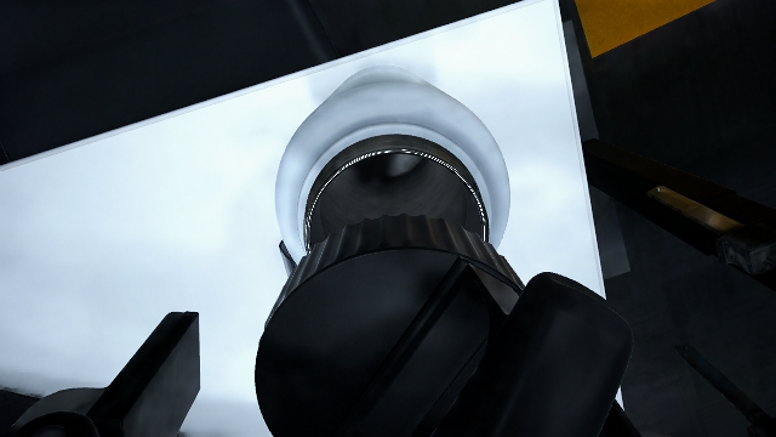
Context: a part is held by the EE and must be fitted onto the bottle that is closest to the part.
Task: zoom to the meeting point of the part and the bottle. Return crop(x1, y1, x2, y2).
crop(140, 17, 560, 437)
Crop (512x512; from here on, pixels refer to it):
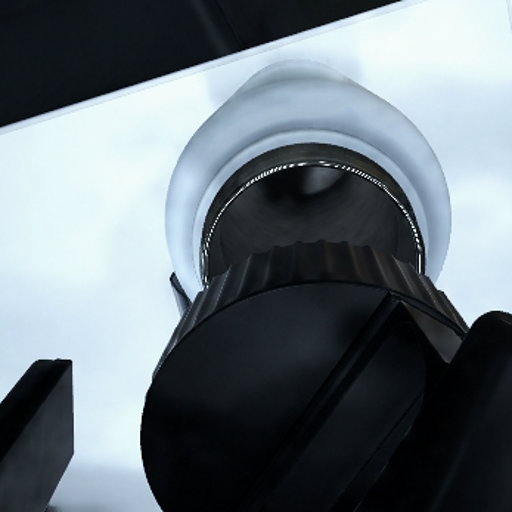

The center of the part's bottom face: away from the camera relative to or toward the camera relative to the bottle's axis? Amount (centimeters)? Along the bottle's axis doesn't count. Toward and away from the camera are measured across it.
1.6 cm away

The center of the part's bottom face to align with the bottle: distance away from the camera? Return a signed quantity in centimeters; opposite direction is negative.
-1.6
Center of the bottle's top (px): (312, 270)
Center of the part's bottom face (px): (320, 383)
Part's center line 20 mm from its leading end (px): (324, 441)
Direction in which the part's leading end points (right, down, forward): [-0.01, -0.33, 0.94]
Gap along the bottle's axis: 2.7 cm
